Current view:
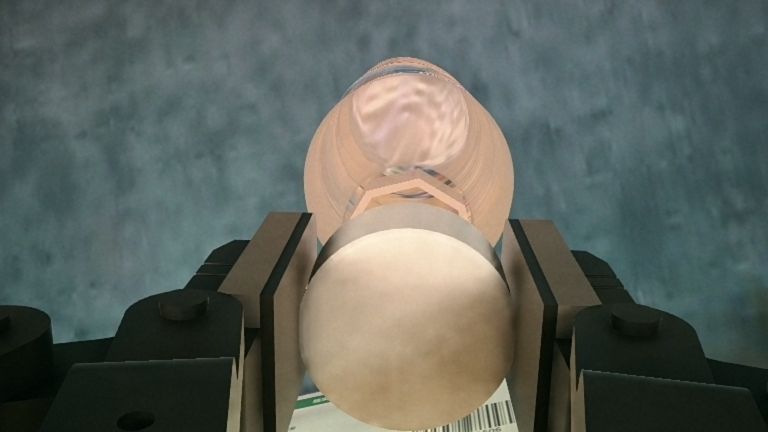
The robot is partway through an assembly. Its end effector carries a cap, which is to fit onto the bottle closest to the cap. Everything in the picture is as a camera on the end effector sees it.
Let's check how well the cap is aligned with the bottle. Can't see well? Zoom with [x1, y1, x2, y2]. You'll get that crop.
[230, 132, 530, 432]
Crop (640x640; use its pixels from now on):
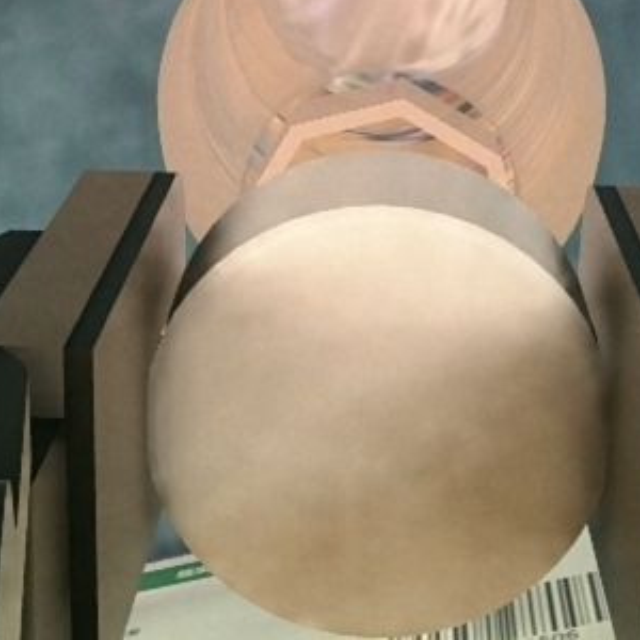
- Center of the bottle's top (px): (380,242)
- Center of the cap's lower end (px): (378,353)
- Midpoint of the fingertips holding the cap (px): (379,337)
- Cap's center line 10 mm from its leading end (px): (377,411)
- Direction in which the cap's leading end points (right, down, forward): [0.03, -0.28, 0.96]
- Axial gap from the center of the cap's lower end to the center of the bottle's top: 24.5 mm
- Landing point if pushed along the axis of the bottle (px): (379,260)
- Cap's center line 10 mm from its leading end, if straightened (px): (378,403)
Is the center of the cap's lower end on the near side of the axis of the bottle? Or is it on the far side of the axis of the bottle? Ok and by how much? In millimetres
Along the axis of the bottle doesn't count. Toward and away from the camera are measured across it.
Far side, 1.6 mm
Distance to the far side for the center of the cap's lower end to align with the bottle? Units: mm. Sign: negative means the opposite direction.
-1.6
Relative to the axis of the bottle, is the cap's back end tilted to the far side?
Yes
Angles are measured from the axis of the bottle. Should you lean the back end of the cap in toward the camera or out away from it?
toward
